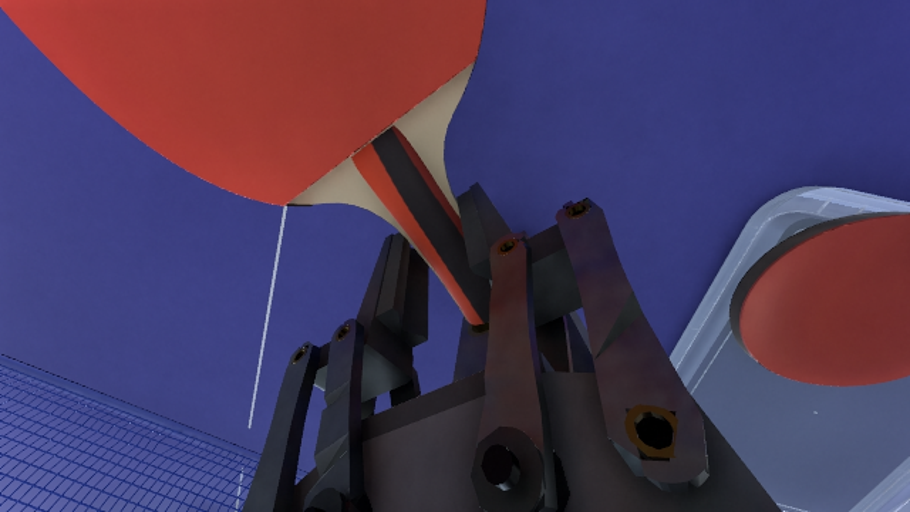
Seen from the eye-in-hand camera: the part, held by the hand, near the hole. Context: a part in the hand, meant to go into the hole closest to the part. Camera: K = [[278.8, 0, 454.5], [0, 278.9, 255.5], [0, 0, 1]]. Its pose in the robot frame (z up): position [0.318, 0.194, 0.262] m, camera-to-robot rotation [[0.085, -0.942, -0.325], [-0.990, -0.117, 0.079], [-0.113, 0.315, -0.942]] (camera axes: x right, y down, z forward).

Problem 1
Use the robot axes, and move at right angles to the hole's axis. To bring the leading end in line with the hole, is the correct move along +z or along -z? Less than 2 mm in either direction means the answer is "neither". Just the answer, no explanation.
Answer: neither
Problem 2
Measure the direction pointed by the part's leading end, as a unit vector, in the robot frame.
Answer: [-0.78, -0.59, -0.22]
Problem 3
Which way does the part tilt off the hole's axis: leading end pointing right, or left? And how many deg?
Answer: left, 1°
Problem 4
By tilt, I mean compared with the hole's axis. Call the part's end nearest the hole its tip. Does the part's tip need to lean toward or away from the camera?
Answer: It needs to lean toward the camera.
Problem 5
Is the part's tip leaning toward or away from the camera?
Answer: It's leaning away from the camera.
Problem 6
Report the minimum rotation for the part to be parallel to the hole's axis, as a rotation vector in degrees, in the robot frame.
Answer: [-8, 9, 5]
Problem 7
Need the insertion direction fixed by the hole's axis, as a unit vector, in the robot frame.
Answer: [-0.74, -0.67, 0.00]
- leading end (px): (493, 305)
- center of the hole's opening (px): (498, 311)
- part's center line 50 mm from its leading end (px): (444, 238)
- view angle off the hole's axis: 65°
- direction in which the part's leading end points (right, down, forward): [0.54, 0.73, 0.41]
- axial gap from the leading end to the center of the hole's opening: 4.8 mm
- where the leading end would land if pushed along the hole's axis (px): (498, 311)
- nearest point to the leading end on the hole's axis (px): (493, 305)
